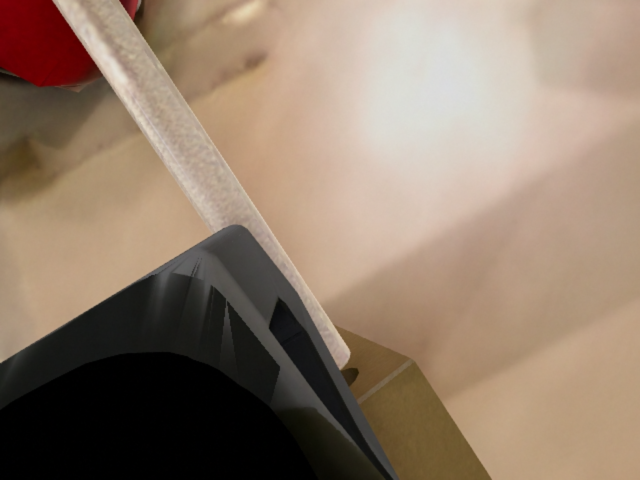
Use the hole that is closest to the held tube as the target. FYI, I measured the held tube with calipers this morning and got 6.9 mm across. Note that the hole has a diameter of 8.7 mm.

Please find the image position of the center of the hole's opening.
(332, 387)
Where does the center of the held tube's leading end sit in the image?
(332, 366)
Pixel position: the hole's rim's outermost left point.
(306, 405)
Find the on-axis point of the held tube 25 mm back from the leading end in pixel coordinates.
(235, 222)
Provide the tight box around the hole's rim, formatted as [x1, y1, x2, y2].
[307, 367, 358, 406]
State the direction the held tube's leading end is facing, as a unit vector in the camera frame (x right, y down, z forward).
[0.53, 0.82, 0.23]
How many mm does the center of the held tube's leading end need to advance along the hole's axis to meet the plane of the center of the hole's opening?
2 mm
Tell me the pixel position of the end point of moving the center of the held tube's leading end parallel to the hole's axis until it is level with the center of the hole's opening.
(337, 374)
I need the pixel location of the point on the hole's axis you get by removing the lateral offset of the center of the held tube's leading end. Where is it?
(326, 378)
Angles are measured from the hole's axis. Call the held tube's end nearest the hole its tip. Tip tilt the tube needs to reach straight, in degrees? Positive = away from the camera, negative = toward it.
-5°
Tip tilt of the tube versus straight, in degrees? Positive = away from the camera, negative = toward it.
+5°
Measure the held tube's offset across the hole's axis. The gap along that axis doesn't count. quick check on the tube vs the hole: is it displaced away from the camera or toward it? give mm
away from the camera, 3 mm
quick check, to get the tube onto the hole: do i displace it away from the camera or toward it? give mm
toward the camera, 3 mm
